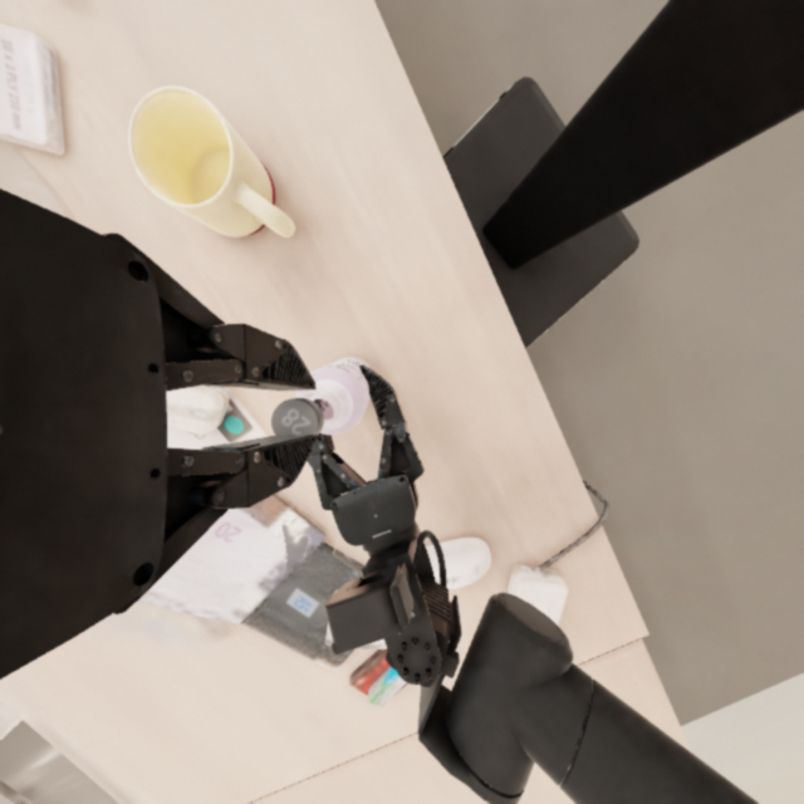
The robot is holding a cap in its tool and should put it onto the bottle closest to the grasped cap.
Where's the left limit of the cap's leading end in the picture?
[278, 420]
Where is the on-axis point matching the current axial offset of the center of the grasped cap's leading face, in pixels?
[311, 421]
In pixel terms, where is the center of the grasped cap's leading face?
[301, 420]
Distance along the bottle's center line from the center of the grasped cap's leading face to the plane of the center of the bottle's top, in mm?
Unclear at this size: about 13 to 37 mm. A closer look would settle it.
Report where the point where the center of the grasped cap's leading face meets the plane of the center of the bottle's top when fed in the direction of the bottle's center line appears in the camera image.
[311, 411]
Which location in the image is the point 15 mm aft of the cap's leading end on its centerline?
[295, 421]
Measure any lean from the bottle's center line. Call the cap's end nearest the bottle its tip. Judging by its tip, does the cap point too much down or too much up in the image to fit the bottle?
down
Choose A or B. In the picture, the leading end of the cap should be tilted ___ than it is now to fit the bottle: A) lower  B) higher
B
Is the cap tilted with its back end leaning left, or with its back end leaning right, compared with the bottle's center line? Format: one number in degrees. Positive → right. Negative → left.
+5
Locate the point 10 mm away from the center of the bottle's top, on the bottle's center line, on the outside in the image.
[316, 416]
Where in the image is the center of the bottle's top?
[319, 412]
